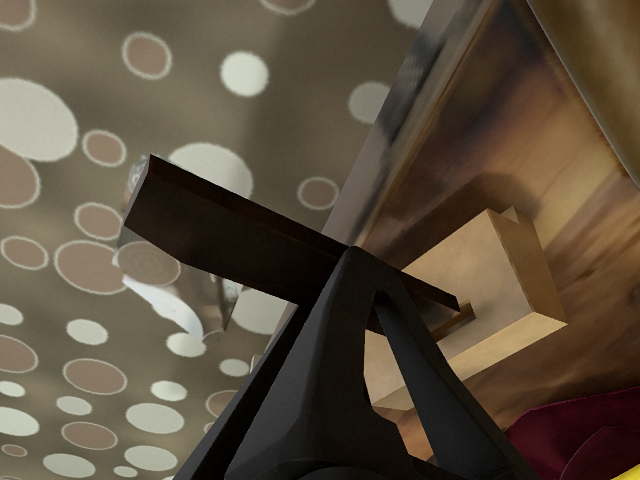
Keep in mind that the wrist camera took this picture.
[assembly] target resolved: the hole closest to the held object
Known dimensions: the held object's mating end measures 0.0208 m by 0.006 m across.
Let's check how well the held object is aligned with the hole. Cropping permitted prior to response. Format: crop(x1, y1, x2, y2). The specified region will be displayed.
crop(230, 150, 530, 450)
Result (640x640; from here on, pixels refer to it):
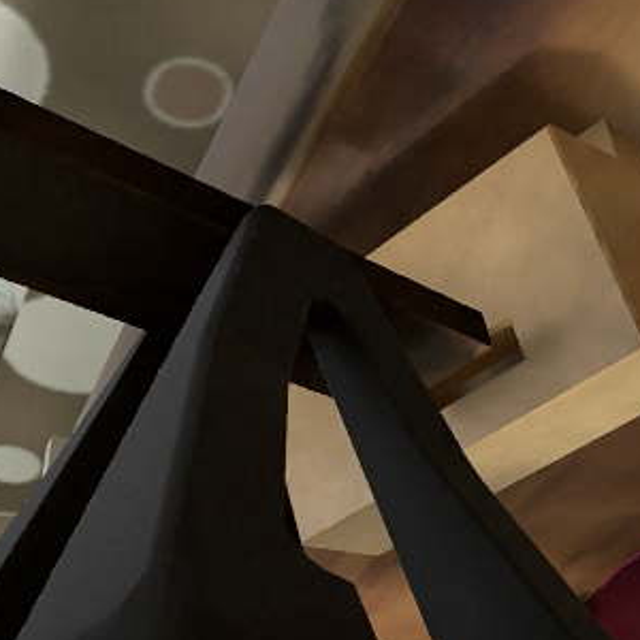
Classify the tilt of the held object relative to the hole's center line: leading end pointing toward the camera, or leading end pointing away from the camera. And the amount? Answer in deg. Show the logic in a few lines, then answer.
Leading end at (433, 366)
50 mm back along its center line: (157, 251)
If it were straight, that would be at (169, 290)
The difference has a component of 25.5 px away from the camera
At about 5.03 px/mm, that's 25.5 / 5.03 = 5.1 mm
Its back end leans asin(5.1 / 50) = 6° that way, so its leading end points toward the camera
Final answer: toward, 6°
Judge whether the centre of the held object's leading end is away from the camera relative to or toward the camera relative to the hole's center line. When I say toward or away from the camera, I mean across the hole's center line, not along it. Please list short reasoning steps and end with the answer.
Leading end at (433, 366), hole at (459, 373)
Gap along the axis ≈ 8.6 mm
Pushed straight in, it lands at (470, 377)
Its miss has a component of 11.5 px toward the camera
Scale that way ≈ 5.45 px/mm
Offset = 11.5 / 5.45 = 2.1 mm
Final answer: toward
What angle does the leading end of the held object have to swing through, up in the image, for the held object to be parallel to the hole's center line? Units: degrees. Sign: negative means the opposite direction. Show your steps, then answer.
Leading end at (433, 366)
50 mm back along its center line: (157, 251)
If it were straight, that would be at (169, 290)
The difference has a component of 35.2 px up in the image
At about 8.29 px/mm, that's 35.2 / 8.29 = 4.2 mm
Its back end leans asin(4.2 / 50) = 5° that way, so its leading end points down in the image
Final answer: 5
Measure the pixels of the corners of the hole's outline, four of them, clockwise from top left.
(399, 385), (508, 316), (525, 359), (412, 427)
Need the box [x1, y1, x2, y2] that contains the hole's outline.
[399, 316, 525, 427]
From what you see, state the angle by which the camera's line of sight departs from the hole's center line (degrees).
39°
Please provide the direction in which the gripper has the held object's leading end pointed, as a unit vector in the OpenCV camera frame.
[0.78, 0.35, 0.52]
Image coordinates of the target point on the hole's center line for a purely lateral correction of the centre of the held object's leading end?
(422, 362)
